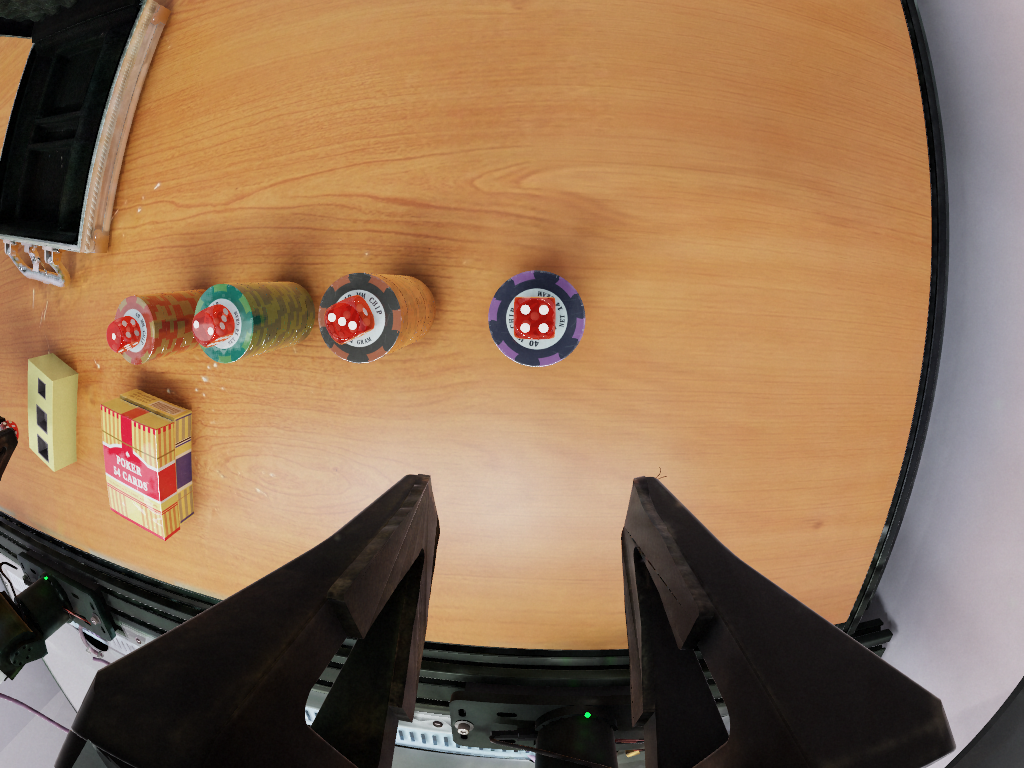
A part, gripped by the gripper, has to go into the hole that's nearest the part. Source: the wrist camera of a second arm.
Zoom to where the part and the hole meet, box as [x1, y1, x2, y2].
[0, 380, 100, 480]
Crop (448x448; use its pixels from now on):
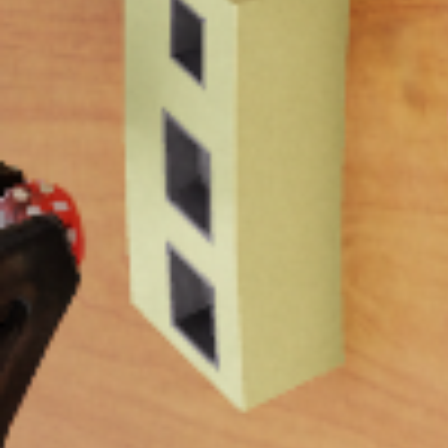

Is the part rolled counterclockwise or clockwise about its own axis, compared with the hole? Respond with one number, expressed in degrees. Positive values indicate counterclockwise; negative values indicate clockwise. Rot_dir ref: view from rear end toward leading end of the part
-2

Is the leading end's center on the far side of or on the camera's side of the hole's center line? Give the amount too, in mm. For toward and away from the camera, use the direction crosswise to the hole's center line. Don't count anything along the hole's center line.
Can't tell exactly from this view: somewhere between 2 mm to the camera's side and 8 mm to the far side. I'd look again from closer, or from another side.
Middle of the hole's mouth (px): (187, 176)
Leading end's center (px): (68, 229)
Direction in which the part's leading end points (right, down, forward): [0.02, -0.11, 0.99]
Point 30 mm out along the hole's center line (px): (79, 217)
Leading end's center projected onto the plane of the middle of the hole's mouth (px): (186, 184)
